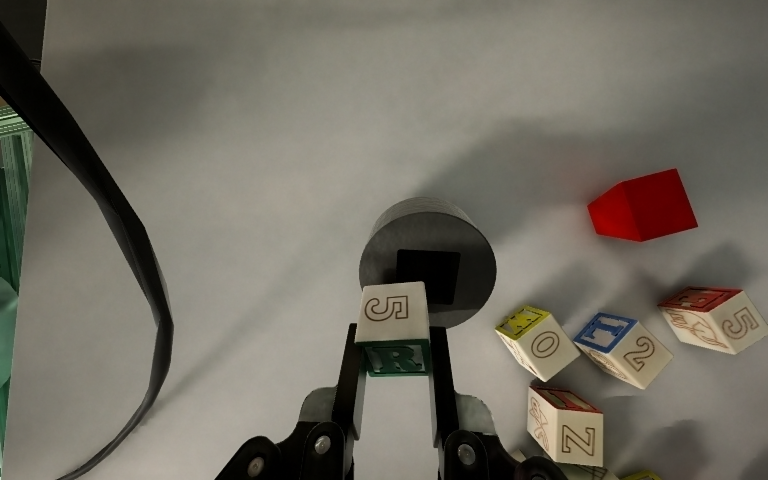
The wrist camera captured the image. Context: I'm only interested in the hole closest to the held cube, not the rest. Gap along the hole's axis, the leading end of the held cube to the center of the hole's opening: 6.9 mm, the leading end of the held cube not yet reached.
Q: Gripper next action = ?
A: Swing the held cube's rear end 15.2° nearer to the camera, pivoting on its leading end. Turn it 10.9° clockwise, as seen from its rear end. Shift the held cube 15.5 mm to the right and 10.2 mm nearer to the camera. Then guide it straight in.
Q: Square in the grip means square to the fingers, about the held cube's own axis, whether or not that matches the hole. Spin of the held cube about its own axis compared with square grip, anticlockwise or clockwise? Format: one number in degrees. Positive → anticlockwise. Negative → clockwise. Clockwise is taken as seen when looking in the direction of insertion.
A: 8.2
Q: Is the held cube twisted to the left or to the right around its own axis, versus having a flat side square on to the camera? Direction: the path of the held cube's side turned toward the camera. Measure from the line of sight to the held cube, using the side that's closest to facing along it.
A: Left
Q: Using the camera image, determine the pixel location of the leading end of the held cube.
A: [397, 302]
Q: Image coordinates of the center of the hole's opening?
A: [426, 278]
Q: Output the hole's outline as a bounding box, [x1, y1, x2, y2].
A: [394, 249, 461, 305]
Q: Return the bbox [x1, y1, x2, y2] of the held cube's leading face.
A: [362, 280, 429, 322]
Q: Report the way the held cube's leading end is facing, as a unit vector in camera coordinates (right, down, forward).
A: [0.07, -0.60, 0.80]
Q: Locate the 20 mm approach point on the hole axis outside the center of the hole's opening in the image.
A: [429, 300]
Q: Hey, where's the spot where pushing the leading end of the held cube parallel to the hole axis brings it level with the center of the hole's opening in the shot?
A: [397, 295]
